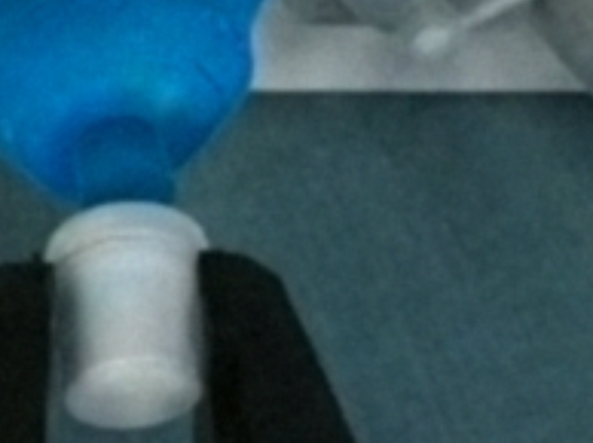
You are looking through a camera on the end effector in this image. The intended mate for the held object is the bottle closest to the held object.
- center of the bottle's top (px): (129, 200)
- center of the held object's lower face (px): (127, 251)
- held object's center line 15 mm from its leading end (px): (131, 337)
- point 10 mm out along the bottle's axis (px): (139, 249)
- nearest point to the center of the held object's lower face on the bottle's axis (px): (137, 240)
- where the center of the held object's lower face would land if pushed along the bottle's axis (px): (120, 212)
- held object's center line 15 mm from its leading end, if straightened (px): (142, 335)
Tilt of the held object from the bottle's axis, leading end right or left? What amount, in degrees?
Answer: 6° right
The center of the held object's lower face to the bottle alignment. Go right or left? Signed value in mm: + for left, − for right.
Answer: -1.8
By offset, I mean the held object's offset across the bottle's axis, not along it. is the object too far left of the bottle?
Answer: yes
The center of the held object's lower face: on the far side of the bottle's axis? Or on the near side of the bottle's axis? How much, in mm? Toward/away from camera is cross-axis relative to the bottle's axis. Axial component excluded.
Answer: 2.3 mm to the far side
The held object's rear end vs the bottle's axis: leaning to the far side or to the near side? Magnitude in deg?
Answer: 0°
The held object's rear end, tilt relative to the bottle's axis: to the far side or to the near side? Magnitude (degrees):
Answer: 0°
